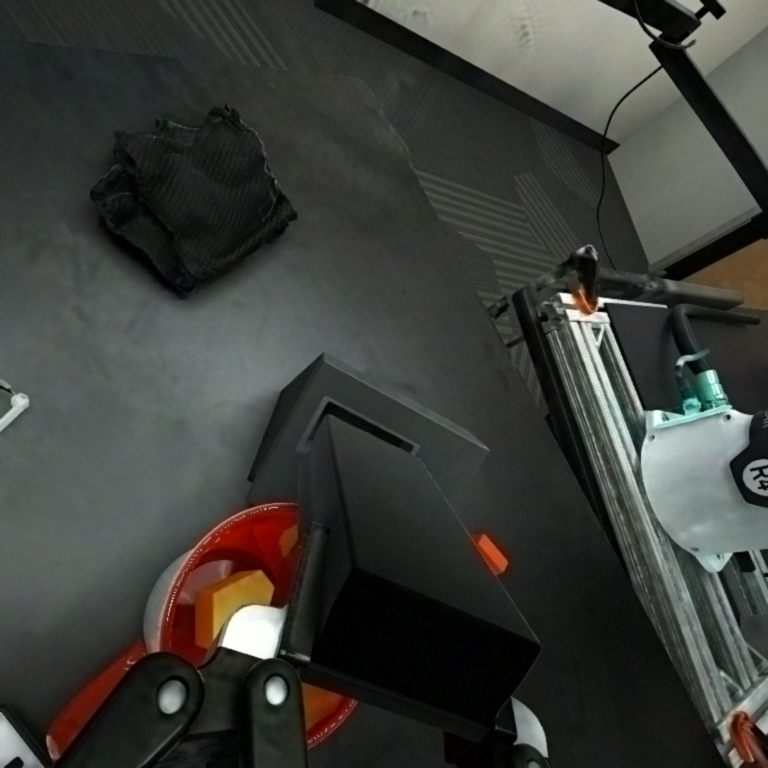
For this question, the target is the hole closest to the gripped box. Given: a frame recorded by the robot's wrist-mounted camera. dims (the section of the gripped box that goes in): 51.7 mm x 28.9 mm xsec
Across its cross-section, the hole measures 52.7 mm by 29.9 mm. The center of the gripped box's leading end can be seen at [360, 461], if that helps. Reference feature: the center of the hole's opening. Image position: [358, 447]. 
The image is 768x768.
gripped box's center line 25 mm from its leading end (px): [366, 482]
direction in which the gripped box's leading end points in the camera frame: [-0.15, -0.20, 0.97]
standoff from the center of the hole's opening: 24.7 mm
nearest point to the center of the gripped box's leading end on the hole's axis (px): [361, 462]
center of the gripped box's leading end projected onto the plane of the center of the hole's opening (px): [357, 446]
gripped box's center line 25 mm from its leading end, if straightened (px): [364, 480]
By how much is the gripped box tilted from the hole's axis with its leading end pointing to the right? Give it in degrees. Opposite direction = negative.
-2
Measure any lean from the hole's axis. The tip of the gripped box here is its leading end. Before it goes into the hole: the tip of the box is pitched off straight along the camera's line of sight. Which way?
Toward the lens
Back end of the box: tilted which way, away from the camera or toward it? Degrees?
Away from the camera, 3°
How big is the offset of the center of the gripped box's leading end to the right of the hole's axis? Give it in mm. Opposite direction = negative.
-0.4
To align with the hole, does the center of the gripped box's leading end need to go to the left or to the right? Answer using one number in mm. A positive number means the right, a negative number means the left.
0.4
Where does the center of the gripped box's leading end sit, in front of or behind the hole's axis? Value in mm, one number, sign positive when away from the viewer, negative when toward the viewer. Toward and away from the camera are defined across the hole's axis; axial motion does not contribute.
-0.9
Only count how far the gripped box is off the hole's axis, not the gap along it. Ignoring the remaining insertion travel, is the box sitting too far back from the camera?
No.
